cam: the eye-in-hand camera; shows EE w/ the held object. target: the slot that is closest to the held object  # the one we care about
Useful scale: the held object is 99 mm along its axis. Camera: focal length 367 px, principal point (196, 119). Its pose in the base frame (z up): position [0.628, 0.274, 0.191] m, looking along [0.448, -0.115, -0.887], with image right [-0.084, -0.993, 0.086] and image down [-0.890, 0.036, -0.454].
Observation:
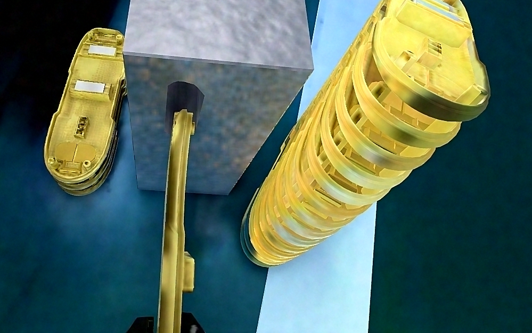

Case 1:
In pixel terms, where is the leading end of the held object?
(182, 113)

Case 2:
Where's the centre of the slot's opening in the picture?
(182, 112)

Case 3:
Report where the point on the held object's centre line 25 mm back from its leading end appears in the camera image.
(178, 193)

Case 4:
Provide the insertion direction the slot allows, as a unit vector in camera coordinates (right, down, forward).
[0.03, -0.89, 0.46]

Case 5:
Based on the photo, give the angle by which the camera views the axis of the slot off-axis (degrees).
62°

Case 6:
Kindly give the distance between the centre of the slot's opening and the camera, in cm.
12.1 cm

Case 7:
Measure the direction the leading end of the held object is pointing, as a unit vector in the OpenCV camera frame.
[0.04, -0.96, 0.26]

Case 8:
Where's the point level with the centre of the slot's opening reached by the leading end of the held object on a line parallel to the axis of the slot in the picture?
(183, 107)

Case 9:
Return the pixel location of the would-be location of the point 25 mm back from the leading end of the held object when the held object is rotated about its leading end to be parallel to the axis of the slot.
(178, 190)

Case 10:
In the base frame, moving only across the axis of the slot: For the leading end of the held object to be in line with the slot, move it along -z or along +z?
-z

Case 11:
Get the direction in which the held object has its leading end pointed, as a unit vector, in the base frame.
[0.97, -0.10, 0.21]

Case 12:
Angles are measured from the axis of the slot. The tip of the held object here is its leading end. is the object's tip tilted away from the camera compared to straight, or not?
no

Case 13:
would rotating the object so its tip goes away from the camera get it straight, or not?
yes

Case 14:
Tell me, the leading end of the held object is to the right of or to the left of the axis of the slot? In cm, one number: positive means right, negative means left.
0.0

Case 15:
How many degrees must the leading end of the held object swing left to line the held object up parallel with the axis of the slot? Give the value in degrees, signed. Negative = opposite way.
0

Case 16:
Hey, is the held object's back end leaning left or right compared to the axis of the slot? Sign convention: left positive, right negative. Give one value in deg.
0

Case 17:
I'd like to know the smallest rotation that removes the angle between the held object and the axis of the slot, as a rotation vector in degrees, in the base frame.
[1, 12, -1]

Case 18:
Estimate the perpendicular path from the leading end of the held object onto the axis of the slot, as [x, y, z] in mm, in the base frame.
[0.0, -0.1, -3.1]

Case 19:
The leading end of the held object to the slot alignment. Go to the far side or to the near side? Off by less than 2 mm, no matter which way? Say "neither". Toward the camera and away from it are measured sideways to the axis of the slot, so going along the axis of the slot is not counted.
Far side

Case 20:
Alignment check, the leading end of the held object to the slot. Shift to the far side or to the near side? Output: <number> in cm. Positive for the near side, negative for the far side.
-0.3
